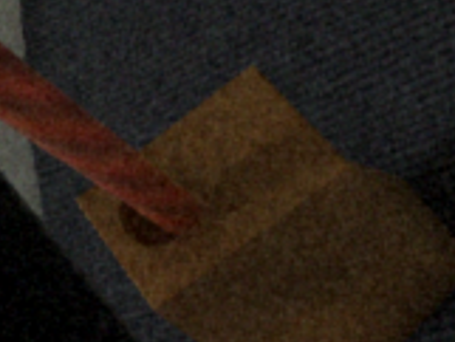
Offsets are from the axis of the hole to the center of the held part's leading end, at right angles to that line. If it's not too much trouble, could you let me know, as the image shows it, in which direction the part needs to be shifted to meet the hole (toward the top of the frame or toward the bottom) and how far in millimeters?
Toward the top of the frame, 2.1 mm

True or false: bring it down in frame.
False

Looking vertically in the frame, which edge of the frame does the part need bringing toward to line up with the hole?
The top edge

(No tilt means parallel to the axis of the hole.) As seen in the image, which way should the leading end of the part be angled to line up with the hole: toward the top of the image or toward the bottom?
bottom

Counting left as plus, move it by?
5.5 mm
